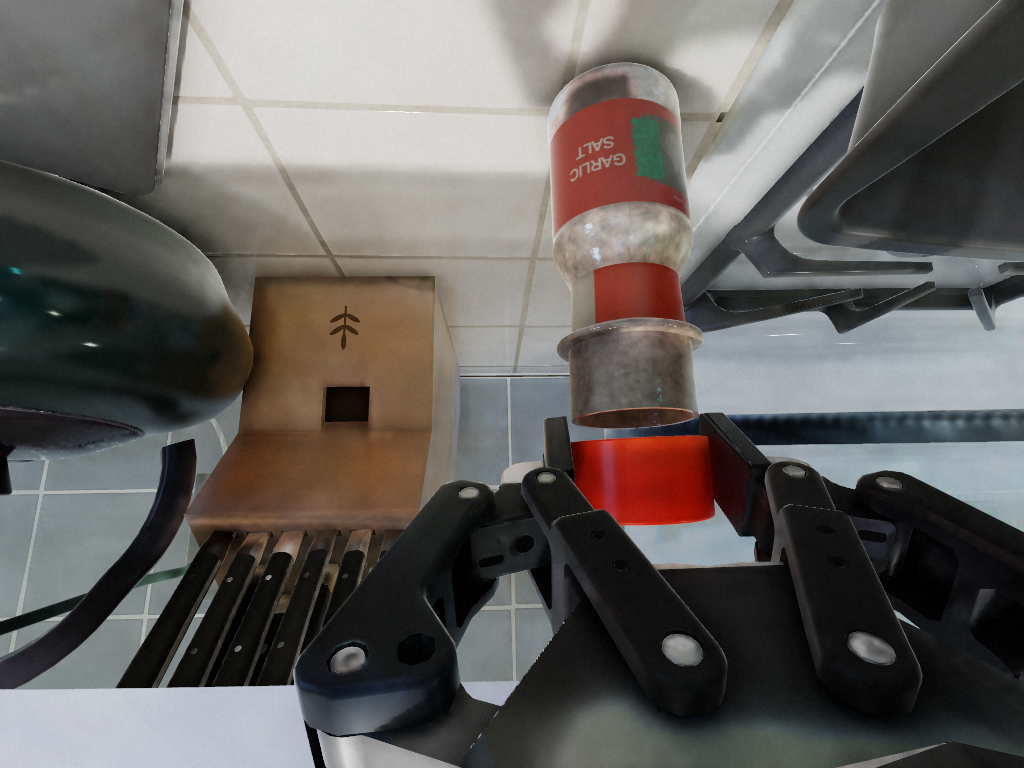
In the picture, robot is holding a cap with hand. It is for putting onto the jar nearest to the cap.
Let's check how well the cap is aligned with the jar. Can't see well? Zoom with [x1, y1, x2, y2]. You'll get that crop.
[510, 350, 720, 560]
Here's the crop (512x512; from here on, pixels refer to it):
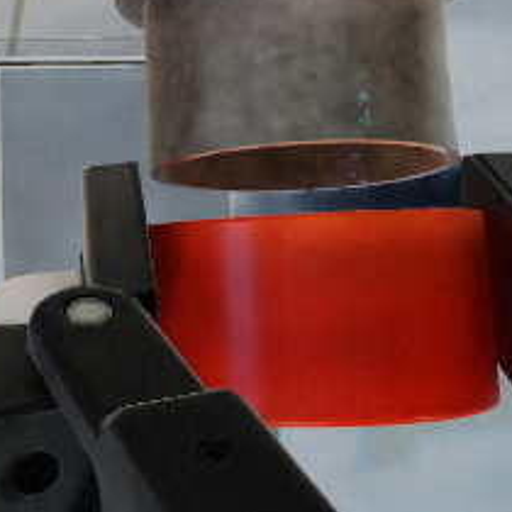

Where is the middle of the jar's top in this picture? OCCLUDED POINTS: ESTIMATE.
(301, 169)

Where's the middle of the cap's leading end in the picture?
(305, 219)

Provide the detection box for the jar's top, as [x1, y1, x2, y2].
[150, 139, 460, 192]

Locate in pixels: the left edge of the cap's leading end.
(139, 227)

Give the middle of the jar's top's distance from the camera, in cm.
16.2 cm

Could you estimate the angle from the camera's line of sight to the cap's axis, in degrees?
88.1

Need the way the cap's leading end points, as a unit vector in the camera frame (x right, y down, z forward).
[-0.04, -0.99, 0.15]

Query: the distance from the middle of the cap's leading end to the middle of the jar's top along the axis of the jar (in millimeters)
5.5

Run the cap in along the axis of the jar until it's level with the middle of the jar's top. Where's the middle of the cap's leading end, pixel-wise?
(302, 176)

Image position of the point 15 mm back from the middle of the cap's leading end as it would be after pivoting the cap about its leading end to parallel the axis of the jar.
(314, 338)

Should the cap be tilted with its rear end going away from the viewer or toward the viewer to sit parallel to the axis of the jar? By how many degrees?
5.3 deg toward

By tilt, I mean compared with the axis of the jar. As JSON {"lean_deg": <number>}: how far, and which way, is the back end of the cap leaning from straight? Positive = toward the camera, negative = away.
{"lean_deg": -5.3}

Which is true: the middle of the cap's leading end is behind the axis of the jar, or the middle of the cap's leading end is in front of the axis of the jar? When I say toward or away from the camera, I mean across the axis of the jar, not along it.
Behind
